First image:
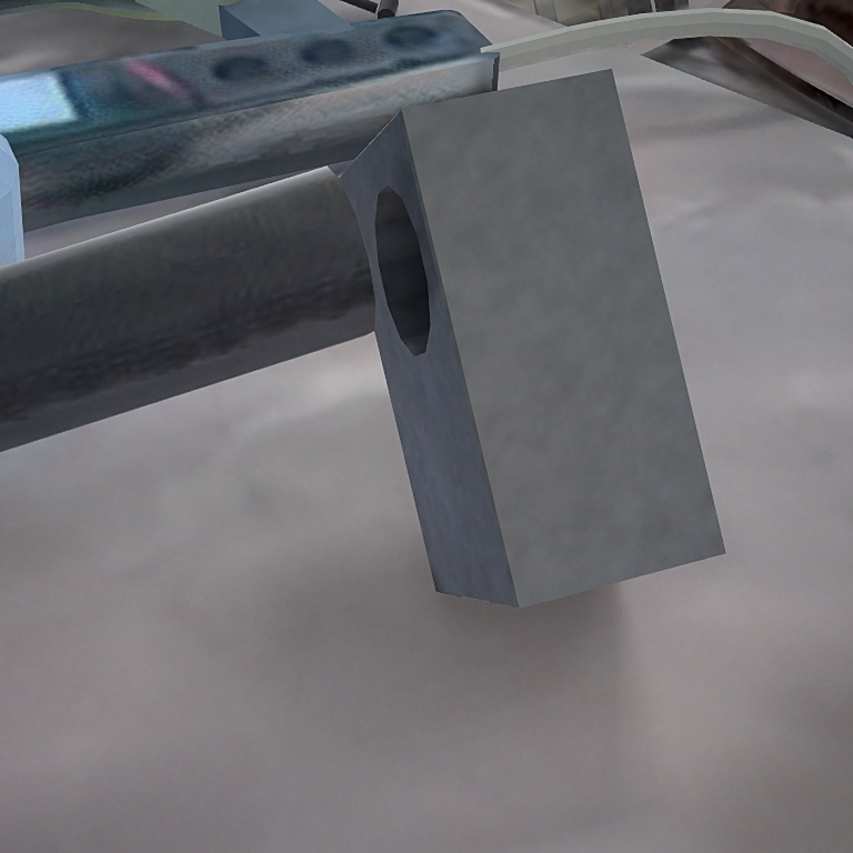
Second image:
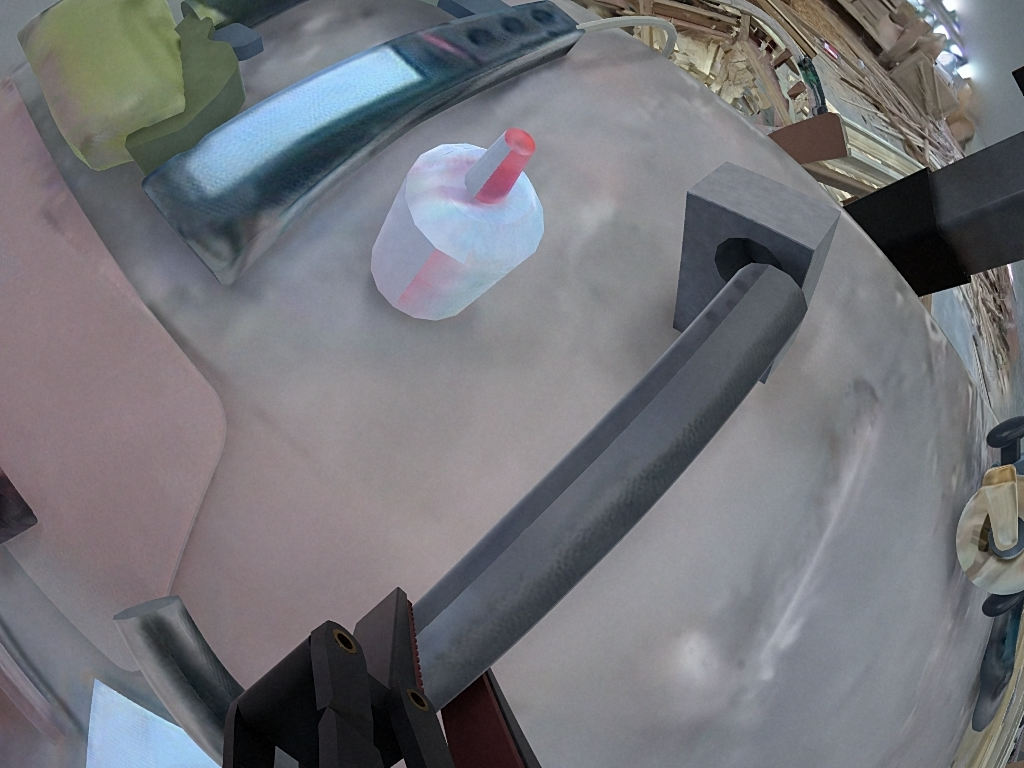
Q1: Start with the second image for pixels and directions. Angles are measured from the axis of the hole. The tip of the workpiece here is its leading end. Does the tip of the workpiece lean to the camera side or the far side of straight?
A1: It leans to the camera side, by 5°.

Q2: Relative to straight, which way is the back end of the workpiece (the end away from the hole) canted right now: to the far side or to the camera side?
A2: Far side

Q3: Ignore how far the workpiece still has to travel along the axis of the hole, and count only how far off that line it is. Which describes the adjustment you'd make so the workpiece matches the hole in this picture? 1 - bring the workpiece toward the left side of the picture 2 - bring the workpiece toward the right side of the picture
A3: 1

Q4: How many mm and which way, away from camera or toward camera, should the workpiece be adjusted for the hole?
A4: 10 mm away from the camera.
